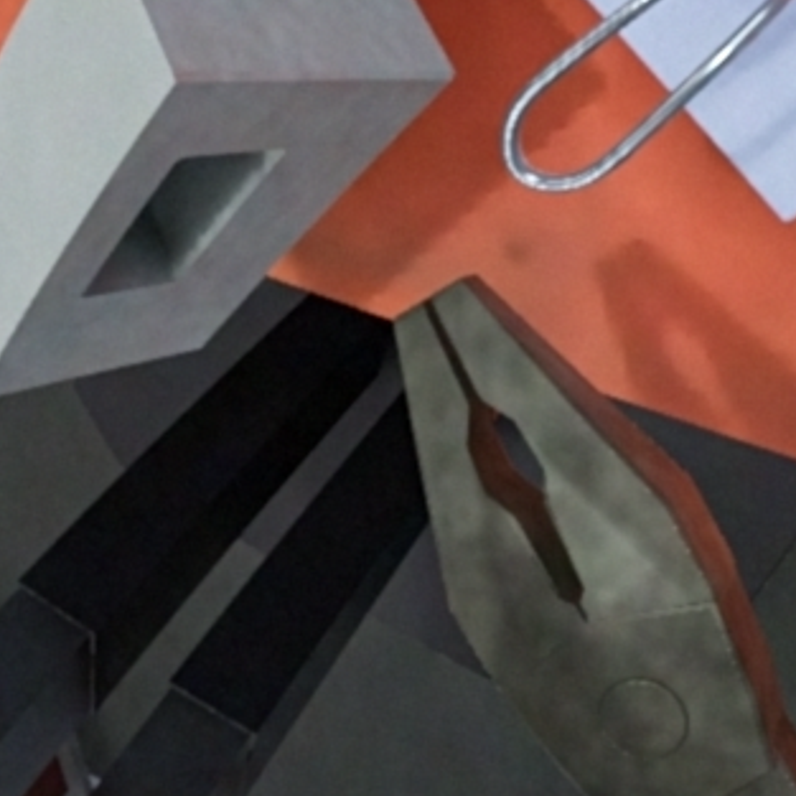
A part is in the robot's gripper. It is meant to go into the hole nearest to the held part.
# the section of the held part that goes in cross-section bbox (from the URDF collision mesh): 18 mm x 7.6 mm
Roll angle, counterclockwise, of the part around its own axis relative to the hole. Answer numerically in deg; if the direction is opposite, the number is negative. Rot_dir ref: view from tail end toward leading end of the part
-17

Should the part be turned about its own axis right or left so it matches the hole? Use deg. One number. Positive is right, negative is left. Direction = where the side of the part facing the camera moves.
-17

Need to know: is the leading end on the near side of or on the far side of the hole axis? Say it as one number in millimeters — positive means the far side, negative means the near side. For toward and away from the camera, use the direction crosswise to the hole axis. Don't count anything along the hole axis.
7

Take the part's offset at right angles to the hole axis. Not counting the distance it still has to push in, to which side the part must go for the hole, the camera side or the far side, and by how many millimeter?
To the camera side, 7 mm.

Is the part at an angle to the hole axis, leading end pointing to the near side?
Yes

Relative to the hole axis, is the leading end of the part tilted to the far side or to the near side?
Near side

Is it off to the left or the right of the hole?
right

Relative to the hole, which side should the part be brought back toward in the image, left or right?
Left

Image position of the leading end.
[434, 294]

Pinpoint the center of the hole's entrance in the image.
[178, 226]

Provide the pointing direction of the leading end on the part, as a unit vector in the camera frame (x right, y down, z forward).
[-0.47, -0.88, -0.05]

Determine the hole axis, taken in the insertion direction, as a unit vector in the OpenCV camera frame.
[-0.50, -0.86, 0.12]

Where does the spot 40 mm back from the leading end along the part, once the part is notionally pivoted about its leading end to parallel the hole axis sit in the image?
[646, 670]

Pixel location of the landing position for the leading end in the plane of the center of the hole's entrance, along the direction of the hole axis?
[365, 163]
